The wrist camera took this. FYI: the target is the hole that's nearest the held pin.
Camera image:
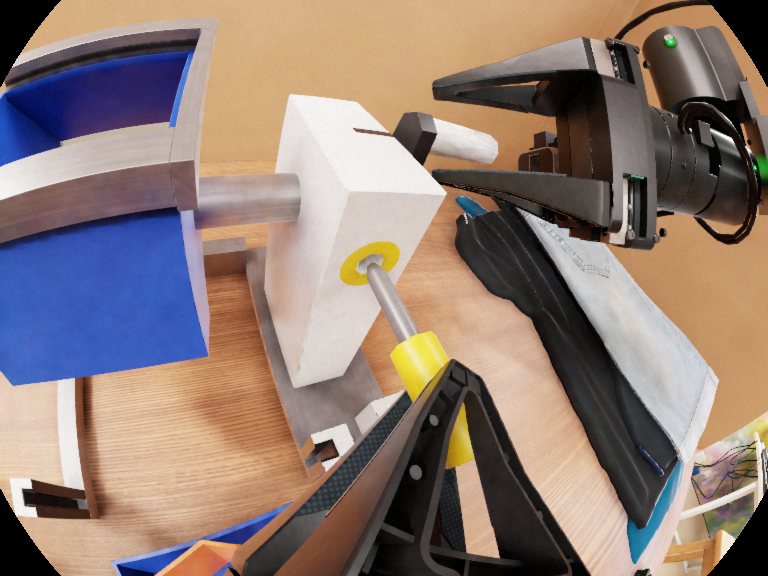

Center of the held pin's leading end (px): (371, 265)
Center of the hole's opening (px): (370, 264)
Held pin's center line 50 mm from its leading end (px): (431, 380)
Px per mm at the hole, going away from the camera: 1.4
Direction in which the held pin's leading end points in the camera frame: [-0.40, -0.77, 0.50]
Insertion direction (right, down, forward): [-0.43, -0.77, 0.47]
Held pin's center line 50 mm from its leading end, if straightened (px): (434, 379)
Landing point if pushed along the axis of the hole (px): (370, 263)
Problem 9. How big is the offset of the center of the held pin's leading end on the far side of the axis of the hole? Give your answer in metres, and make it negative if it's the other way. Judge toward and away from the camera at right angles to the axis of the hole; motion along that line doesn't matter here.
-0.0005
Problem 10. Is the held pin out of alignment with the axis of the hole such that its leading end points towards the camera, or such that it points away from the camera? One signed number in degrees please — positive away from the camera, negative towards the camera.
+2
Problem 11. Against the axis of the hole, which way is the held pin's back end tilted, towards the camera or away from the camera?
Towards
